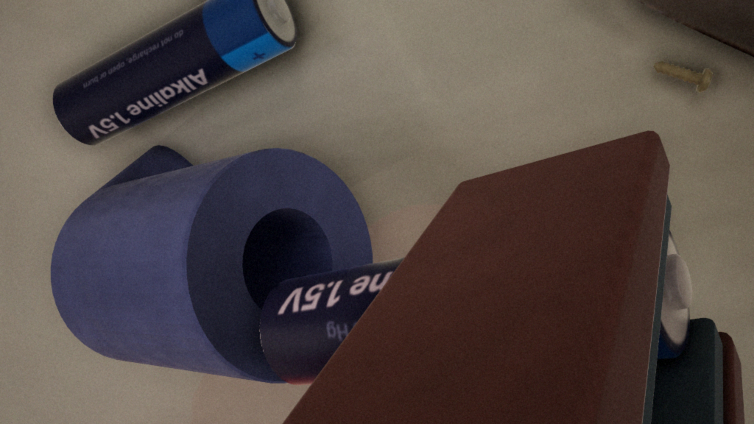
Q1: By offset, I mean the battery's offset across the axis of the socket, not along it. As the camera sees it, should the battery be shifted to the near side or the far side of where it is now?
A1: the far side
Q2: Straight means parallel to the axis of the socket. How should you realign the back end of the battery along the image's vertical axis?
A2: Tilt it down
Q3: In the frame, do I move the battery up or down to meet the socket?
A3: up
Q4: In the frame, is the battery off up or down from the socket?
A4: down
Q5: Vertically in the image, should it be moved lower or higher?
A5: Higher
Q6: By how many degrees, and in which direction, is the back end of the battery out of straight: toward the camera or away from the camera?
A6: 9°, away from the camera
